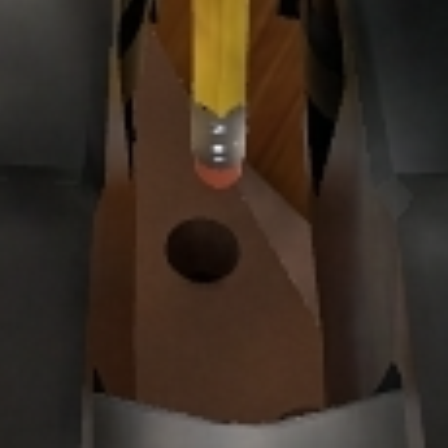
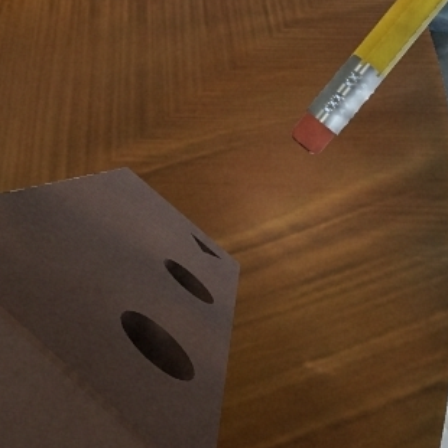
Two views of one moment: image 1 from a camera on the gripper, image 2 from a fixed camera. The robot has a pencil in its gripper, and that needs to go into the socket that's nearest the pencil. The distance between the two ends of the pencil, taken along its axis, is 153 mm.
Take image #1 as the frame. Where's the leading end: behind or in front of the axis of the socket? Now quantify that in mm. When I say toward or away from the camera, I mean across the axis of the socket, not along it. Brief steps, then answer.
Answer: Image #1: leading end at (218, 170), socket at (202, 249)
Image #2: leading end at (301, 146), socket at (188, 280)
Let g be the gap along the axis, d the offset away from image #1's camera, and s the offset to the right in image #1
s ≈ 2.2 mm
In image #1 it looks 11.8 mm out along the axis: 0.5 g + 0.86 d - 0.01 s = 11.8
In image #2 it looks 31.4 mm out along the axis: 0.98 g + 0.21 d - 0.08 s = 31.4
Solving: g = 33.4 mm, d = -5.7 mm
Answer: 5.7 mm in front
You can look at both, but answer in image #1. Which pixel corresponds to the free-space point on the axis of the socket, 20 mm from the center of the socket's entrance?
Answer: (202, 187)
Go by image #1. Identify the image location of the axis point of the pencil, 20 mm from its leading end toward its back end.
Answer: (219, 85)
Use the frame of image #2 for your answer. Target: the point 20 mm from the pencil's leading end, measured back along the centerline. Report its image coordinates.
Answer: (371, 62)
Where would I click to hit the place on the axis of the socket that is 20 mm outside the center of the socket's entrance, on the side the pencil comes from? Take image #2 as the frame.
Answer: (255, 201)
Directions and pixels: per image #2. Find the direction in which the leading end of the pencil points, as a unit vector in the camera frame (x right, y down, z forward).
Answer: [-0.63, 0.77, 0.02]
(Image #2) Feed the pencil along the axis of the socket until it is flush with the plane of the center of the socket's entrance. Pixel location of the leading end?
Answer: (183, 286)
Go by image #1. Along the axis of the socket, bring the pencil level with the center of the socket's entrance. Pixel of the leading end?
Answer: (215, 279)
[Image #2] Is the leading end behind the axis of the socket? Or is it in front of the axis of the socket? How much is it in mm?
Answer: 6.3 mm in front
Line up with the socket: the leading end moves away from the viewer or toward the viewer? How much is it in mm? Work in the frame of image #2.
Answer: 6.3 mm away
